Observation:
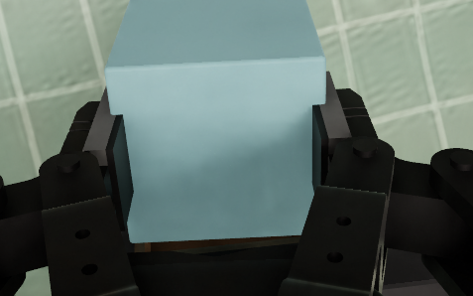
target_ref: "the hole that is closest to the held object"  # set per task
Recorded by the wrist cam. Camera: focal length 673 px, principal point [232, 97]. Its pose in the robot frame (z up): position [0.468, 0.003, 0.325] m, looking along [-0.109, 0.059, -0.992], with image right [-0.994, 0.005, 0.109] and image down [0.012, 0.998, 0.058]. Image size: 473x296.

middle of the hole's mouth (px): [225, 197]
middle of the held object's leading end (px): [225, 184]
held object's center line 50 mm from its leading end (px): [215, 25]
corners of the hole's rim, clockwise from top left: [143, 167], [288, 154], [325, 234], [144, 253]
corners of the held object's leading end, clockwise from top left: [148, 143], [302, 135], [323, 235], [129, 244]
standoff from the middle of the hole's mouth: 13.7 mm
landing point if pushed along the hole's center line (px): [227, 223]
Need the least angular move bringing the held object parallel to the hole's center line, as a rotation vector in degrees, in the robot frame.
[5, 0, -1]
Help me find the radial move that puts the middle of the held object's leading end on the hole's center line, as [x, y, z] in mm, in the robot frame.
[-0.7, -4.9, -14.8]
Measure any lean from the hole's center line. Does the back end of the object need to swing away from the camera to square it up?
Yes
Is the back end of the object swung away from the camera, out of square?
No
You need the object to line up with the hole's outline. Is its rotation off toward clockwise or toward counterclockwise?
It's off toward clockwise.
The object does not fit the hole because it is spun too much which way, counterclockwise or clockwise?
clockwise
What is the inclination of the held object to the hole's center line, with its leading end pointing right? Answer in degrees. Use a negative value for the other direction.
1
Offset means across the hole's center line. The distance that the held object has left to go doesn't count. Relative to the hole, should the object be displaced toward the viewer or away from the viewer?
Away from the viewer
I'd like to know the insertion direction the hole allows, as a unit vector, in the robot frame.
[-0.07, 0.95, -0.31]
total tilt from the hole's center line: 5 degrees
